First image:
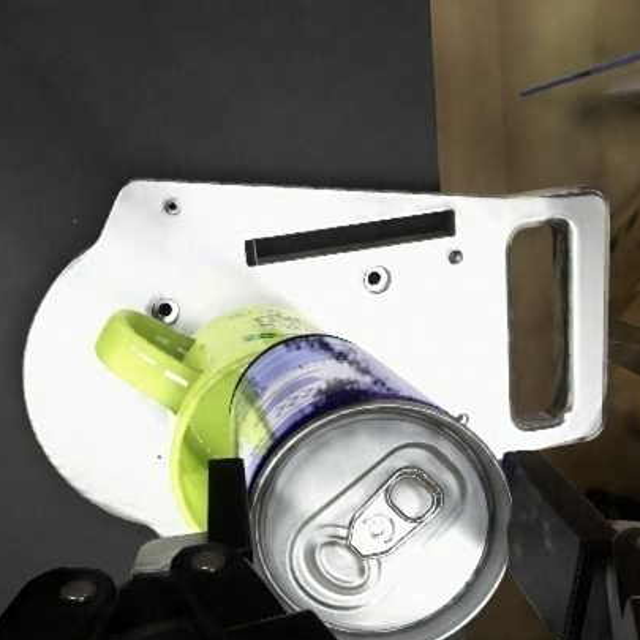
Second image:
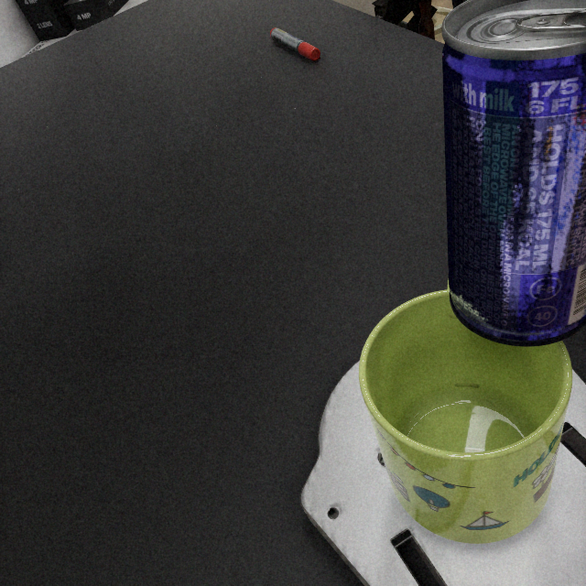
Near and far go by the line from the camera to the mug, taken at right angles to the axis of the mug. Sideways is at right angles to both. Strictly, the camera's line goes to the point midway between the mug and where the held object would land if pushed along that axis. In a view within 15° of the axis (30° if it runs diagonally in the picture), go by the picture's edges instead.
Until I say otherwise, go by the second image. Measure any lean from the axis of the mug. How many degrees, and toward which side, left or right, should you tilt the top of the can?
2 degrees, left
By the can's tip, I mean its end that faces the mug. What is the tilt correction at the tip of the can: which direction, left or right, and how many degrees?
Right, 2°
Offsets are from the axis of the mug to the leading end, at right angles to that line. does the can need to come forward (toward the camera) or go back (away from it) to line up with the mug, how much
forward, 13 mm
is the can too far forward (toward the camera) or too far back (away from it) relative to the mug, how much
too far back, 13 mm
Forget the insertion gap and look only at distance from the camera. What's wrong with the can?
Too far from the camera.
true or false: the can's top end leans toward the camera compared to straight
false
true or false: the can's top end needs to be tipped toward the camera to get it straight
true
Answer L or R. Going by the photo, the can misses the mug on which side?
R
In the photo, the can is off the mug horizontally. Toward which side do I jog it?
The left side
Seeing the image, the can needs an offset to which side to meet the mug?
The left
